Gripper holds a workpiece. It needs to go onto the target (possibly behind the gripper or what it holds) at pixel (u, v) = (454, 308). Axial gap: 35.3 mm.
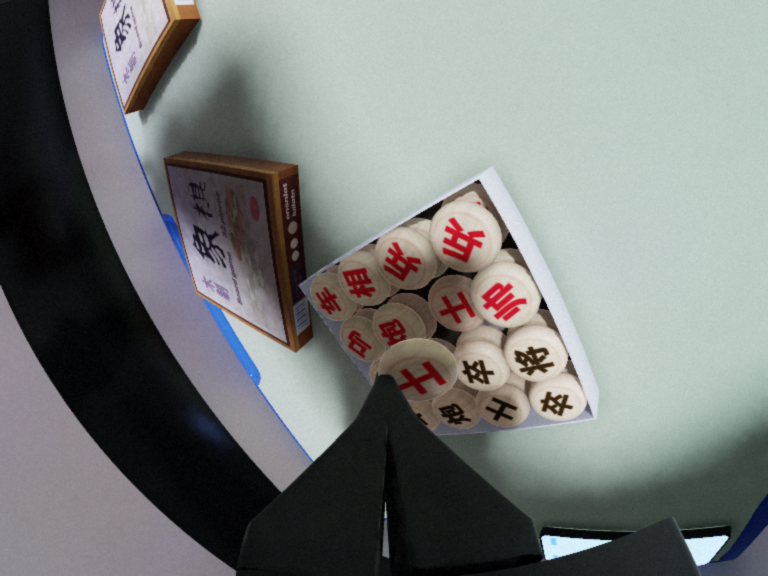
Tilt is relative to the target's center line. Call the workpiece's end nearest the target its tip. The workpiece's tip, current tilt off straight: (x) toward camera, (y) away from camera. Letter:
y
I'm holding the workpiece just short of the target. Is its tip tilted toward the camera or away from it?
Away from the camera.
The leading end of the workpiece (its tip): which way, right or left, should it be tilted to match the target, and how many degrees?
Right, 23.8°
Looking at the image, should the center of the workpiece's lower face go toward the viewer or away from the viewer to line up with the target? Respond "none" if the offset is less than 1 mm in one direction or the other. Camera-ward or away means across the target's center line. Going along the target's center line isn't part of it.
none
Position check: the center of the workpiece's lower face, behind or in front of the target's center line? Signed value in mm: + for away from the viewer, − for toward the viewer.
0.3
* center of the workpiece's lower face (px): x=417, y=363
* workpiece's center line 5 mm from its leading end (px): x=417, y=373
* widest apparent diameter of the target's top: 59 px
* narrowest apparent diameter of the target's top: 46 px
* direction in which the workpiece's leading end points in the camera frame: [0.07, -0.54, 0.84]
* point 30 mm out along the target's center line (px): x=424, y=353
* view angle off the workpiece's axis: 45.1 deg
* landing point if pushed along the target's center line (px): x=454, y=309
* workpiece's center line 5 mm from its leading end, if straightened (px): x=411, y=372
